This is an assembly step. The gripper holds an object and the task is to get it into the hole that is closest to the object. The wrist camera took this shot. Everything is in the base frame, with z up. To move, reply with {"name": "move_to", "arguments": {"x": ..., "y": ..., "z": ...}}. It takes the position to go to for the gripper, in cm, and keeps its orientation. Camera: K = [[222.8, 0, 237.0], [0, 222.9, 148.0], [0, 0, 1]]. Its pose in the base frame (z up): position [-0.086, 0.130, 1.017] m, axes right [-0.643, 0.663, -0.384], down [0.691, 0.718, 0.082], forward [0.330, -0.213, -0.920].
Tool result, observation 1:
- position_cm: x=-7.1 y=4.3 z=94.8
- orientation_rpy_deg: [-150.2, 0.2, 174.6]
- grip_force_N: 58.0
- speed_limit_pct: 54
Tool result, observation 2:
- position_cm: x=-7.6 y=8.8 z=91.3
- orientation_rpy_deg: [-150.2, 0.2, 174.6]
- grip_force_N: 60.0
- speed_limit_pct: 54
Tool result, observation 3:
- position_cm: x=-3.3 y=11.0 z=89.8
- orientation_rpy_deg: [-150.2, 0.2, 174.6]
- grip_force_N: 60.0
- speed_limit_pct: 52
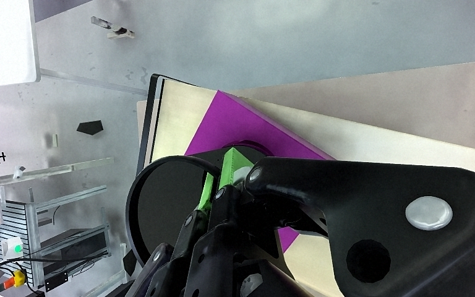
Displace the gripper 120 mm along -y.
{"name": "move_to", "arguments": {"x": -3.3, "y": -1.0, "z": 89.8}}
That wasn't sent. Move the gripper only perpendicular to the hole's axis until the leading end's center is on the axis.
{"name": "move_to", "arguments": {"x": -3.0, "y": 10.4, "z": 89.8}}
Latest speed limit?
52%
